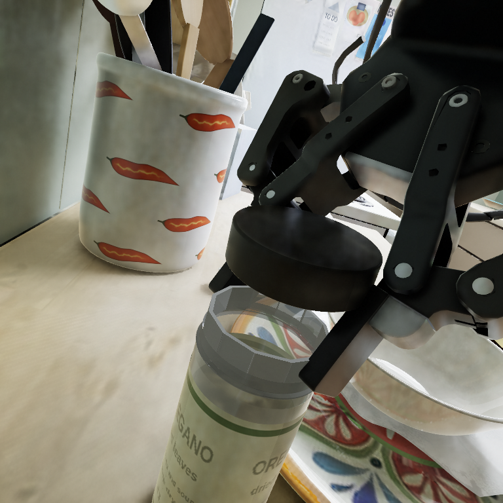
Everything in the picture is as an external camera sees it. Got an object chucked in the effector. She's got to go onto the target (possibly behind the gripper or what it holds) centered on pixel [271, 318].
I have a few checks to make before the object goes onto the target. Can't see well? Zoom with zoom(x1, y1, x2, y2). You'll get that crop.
zoom(140, 160, 410, 430)
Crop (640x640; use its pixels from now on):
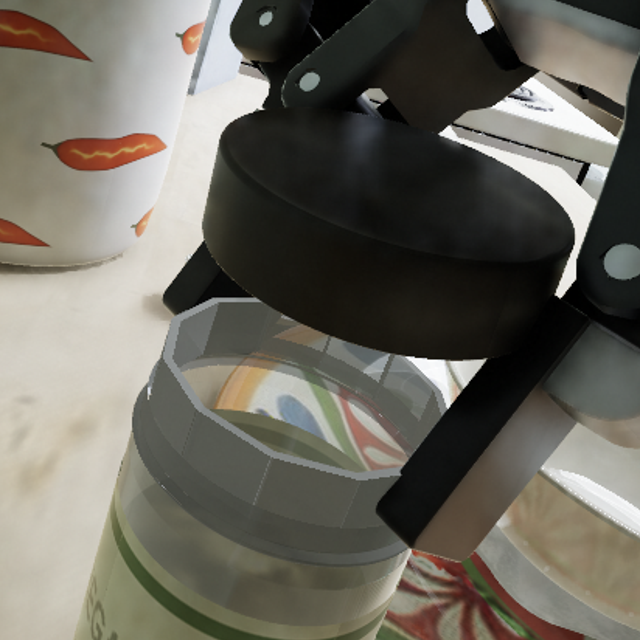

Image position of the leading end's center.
[372, 258]

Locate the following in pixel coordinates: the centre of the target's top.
[310, 374]

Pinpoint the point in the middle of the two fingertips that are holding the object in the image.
[287, 433]

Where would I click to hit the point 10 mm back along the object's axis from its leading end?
[391, 196]

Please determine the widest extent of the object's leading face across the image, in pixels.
355 px

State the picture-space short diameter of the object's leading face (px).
153 px

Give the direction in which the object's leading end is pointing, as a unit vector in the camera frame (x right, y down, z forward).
[-0.22, 0.88, 0.42]

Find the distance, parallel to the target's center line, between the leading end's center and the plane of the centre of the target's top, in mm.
18.4 mm

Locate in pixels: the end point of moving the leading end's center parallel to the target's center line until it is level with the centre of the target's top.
[331, 363]

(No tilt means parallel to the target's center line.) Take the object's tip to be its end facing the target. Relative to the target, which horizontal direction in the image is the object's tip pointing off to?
Right

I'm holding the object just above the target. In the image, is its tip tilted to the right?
Yes

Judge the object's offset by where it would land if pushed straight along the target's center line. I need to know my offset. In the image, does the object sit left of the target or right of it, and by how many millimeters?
Right of it, 2.3 mm

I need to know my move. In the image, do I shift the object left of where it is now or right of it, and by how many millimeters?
Left of it, 2.3 mm

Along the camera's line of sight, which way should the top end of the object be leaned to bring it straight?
Away from the camera

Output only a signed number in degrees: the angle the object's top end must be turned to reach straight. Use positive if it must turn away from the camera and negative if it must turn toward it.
4

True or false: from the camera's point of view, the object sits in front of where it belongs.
False
